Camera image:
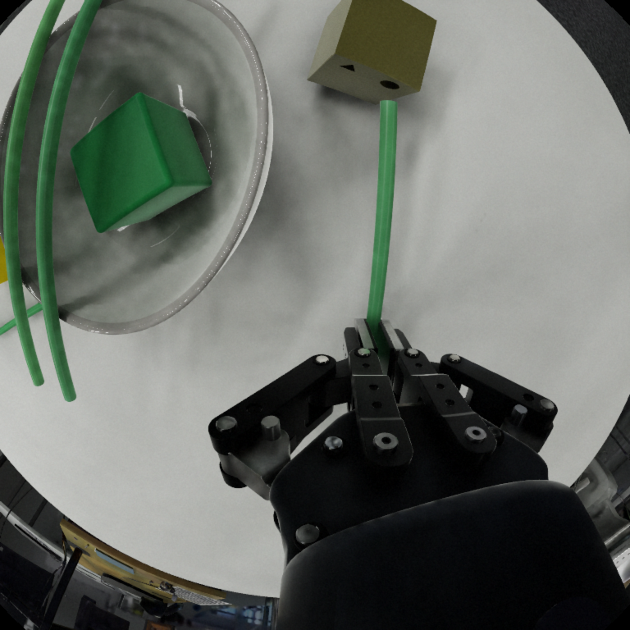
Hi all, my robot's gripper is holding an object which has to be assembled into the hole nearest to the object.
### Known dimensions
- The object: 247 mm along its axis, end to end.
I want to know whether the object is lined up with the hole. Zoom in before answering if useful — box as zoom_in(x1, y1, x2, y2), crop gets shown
zoom_in(330, 60, 430, 160)
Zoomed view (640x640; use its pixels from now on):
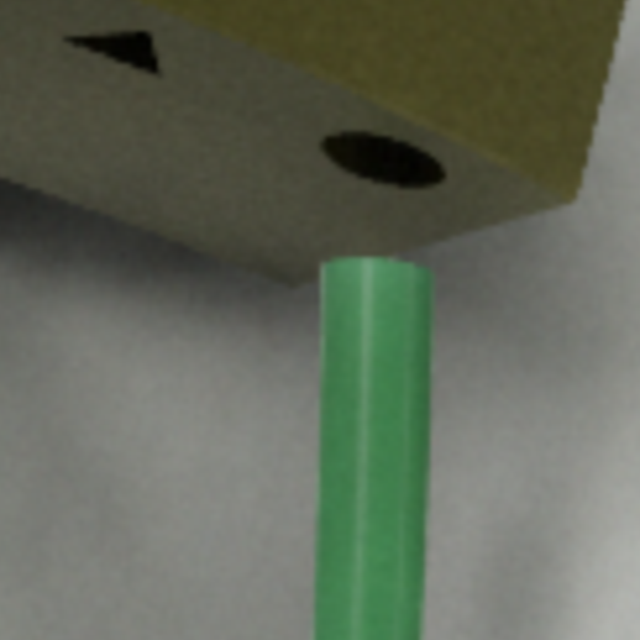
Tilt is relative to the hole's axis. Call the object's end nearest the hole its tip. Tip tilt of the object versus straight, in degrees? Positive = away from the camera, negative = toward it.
-7°
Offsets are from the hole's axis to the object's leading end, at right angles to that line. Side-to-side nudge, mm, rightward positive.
-1.7 mm
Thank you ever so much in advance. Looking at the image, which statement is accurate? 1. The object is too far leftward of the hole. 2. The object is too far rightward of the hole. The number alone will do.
2
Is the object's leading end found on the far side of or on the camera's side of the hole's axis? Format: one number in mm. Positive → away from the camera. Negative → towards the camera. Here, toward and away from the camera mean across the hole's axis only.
-0.5
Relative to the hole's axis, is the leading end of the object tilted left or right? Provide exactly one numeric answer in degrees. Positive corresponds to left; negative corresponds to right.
13
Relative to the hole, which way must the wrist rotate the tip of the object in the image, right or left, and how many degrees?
Right, 13 degrees
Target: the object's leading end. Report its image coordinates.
(378, 270)
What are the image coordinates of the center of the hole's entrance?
(383, 160)
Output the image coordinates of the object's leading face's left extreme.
(321, 266)
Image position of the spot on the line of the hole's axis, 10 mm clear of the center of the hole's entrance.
(352, 274)
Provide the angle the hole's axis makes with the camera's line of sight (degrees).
67°
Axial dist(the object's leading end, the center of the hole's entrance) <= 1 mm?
no
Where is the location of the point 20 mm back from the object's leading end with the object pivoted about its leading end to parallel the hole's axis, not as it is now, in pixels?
(311, 514)
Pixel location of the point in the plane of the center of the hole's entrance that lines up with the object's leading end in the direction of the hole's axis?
(407, 164)
